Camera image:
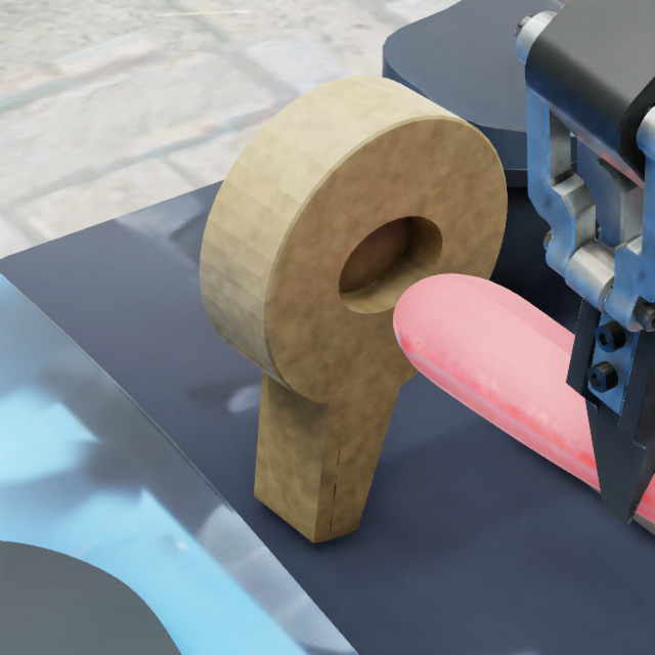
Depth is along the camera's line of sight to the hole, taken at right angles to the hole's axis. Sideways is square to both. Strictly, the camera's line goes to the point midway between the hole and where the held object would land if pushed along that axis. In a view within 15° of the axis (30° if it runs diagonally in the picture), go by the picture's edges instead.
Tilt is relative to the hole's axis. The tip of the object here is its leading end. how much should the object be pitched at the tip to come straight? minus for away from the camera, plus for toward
+2°
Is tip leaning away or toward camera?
away
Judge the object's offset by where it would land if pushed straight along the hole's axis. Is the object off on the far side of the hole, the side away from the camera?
Yes
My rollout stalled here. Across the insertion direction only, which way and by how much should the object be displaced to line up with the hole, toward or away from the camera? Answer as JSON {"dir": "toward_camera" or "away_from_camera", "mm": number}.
{"dir": "toward_camera", "mm": 3.3}
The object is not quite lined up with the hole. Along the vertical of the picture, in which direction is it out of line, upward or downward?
Downward
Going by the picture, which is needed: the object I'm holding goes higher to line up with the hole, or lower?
higher
